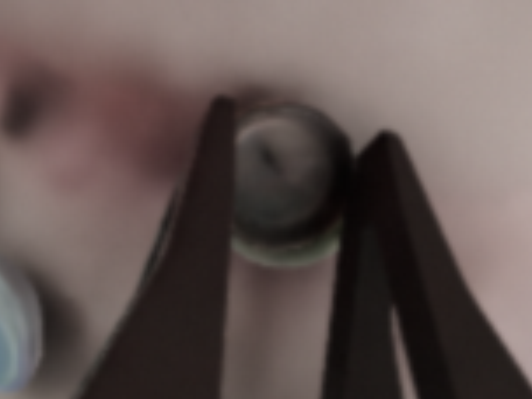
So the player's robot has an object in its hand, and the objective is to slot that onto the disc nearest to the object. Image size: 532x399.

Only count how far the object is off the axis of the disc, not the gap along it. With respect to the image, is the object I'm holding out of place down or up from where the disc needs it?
up
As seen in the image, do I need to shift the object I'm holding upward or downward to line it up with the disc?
downward
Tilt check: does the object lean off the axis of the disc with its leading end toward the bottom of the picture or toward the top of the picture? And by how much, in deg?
4° up
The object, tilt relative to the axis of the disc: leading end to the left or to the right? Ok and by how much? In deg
5° left
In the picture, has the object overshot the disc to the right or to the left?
It has overshot to the left.
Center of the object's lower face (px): (279, 174)
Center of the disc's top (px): (288, 191)
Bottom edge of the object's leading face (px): (278, 244)
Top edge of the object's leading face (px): (280, 99)
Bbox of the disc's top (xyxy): [207, 112, 367, 267]
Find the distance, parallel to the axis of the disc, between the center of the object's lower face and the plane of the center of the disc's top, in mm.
Hard to tell when looking along the axis: roughly 0 to 6 mm. A side view would settle it.
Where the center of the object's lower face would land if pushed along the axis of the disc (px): (277, 170)
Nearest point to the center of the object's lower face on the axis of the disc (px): (290, 195)
